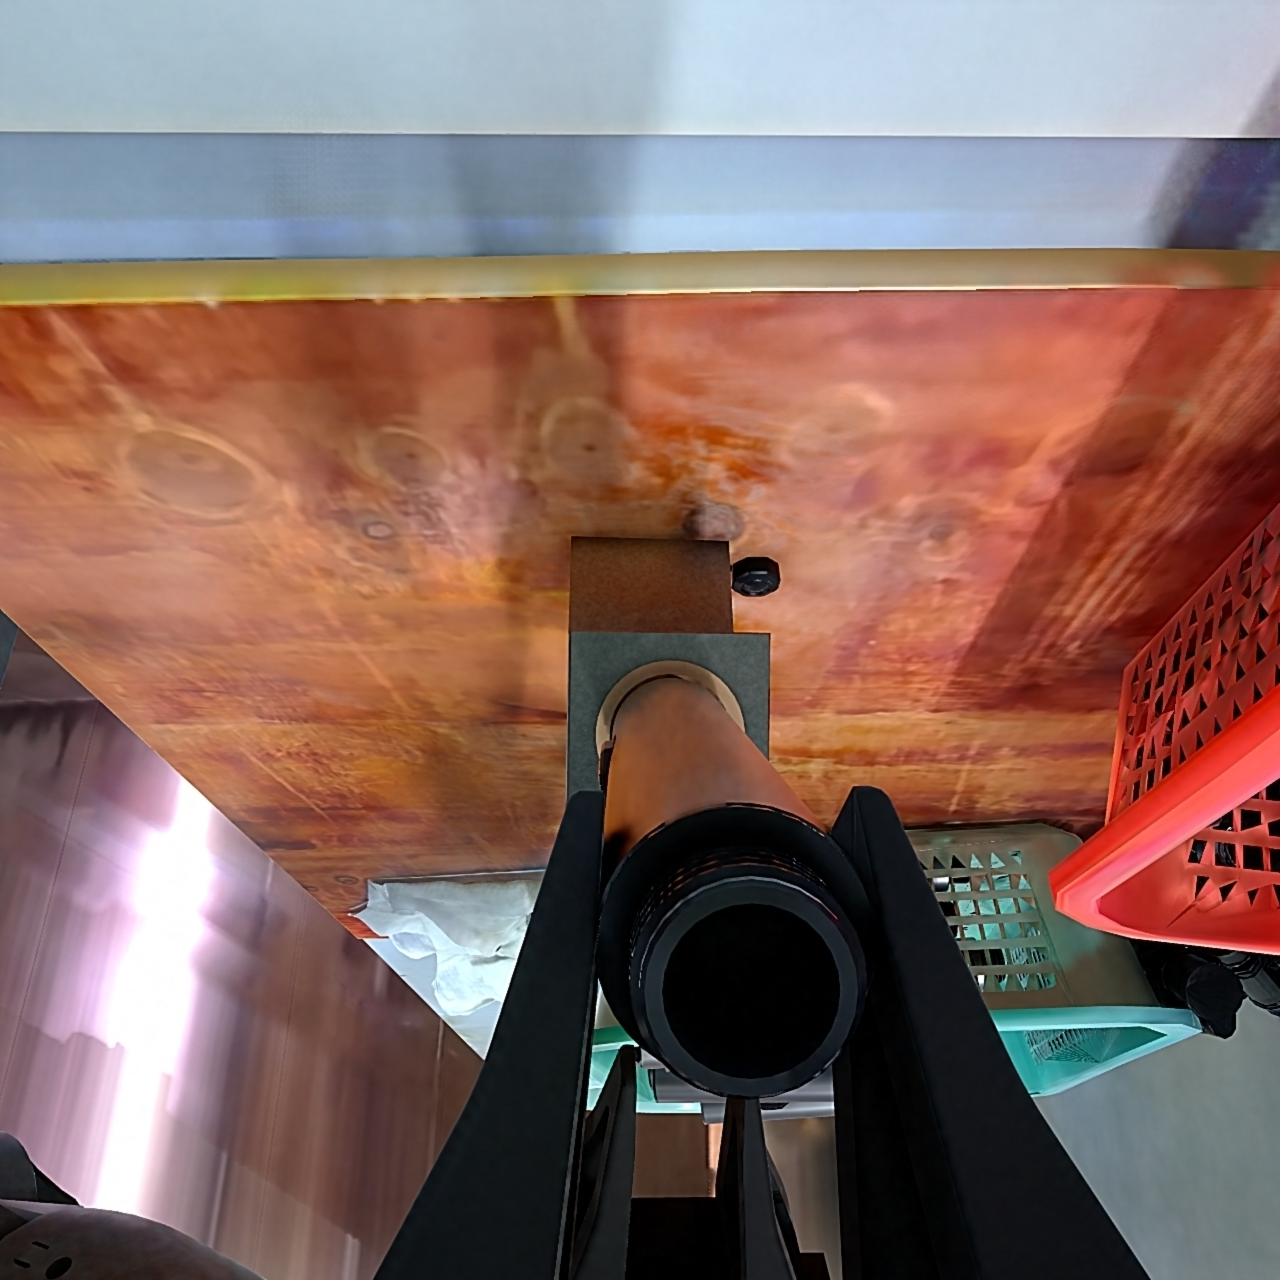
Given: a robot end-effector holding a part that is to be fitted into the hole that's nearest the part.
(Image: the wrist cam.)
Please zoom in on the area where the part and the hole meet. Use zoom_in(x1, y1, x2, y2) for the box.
zoom_in(550, 650, 760, 860)
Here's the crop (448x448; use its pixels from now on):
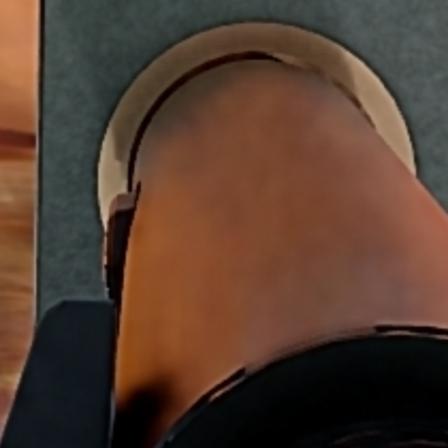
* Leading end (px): (257, 183)
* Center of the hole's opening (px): (257, 182)
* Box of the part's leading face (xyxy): [133, 59, 381, 306]
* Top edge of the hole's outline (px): (257, 51)
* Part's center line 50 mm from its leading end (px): (283, 266)
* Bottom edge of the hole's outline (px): (257, 313)
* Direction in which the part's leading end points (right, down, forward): [-0.01, -0.05, 1.00]
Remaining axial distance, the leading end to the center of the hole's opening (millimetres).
Hard to tell from nearly end-on: roughly 0 to 18 mm. A side view would help.
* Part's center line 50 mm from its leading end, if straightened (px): (318, 225)
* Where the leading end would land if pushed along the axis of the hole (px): (256, 182)
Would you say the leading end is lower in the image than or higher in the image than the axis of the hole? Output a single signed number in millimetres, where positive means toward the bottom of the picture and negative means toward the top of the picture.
0
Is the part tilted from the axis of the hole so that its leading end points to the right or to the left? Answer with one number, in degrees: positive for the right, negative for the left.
3.3
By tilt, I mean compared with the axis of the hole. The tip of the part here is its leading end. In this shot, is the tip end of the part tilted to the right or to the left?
It's tilted to the right.
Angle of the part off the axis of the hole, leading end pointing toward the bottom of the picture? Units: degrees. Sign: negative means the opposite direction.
-3.8
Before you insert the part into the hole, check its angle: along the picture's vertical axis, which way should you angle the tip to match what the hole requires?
Down
